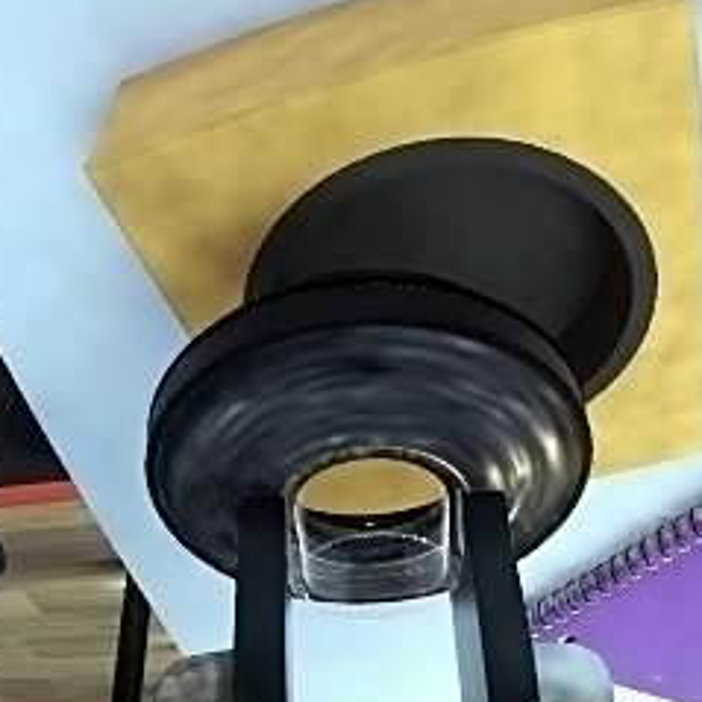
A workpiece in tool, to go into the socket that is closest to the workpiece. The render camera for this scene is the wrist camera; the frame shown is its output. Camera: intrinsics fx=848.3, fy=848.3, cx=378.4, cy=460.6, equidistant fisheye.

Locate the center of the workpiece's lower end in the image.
[366, 422]
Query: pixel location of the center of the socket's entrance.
[454, 319]
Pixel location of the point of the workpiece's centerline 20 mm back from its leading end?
[372, 510]
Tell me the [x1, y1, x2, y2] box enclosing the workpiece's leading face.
[176, 269, 554, 533]
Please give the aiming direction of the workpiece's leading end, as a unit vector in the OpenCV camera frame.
[-0.05, -0.76, 0.64]
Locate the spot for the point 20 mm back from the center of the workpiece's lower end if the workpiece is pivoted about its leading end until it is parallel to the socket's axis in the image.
[371, 512]
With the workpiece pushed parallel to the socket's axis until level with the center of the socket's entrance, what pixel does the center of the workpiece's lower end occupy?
[360, 305]
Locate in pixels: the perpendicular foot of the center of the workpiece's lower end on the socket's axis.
[473, 435]
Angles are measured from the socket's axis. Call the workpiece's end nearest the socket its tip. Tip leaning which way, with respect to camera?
Away from the camera.
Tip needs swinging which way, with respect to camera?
Toward the camera.
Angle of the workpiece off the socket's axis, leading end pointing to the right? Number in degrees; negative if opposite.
-0.3
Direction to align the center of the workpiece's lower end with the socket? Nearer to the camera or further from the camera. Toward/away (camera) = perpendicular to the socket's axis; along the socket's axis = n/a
Further
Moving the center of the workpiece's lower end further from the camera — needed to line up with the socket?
Yes
